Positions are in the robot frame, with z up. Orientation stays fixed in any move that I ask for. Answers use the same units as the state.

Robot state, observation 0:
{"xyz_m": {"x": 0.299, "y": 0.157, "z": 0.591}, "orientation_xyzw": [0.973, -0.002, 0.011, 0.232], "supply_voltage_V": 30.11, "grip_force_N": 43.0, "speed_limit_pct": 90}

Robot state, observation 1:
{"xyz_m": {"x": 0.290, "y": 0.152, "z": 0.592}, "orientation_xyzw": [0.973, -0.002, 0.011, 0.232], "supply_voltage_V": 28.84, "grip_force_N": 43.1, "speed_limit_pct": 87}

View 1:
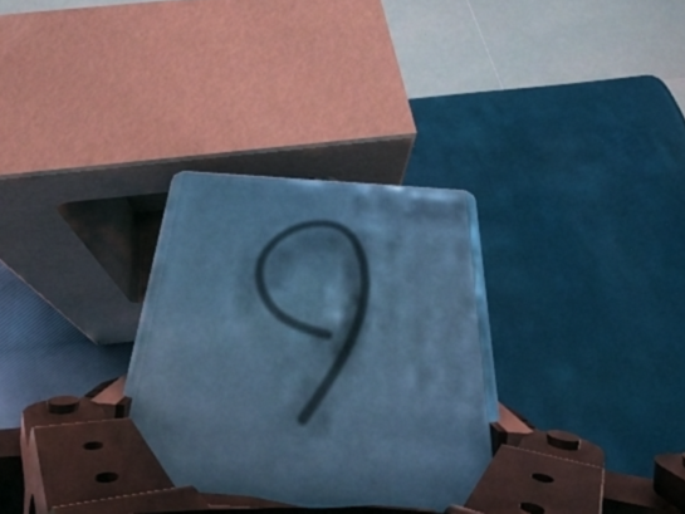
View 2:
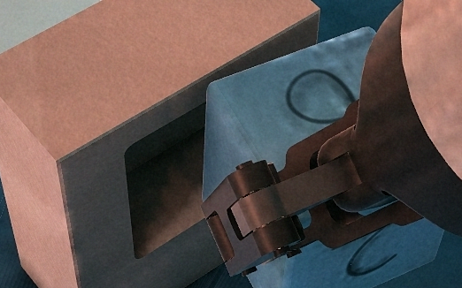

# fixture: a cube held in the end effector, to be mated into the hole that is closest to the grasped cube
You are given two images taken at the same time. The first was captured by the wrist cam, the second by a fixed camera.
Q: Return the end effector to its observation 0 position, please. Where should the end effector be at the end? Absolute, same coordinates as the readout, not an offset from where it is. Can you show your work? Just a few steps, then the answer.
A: Now at {"x": 0.290, "y": 0.152, "z": 0.592}
Move by {"x": 0.009, "y": 0.005, "z": -0.001}
x: 0.290 + 0.009 = 0.299
y: 0.152 + 0.005 = 0.157
z: 0.592 - 0.001 = 0.591
Answer: {"x": 0.299, "y": 0.157, "z": 0.591}
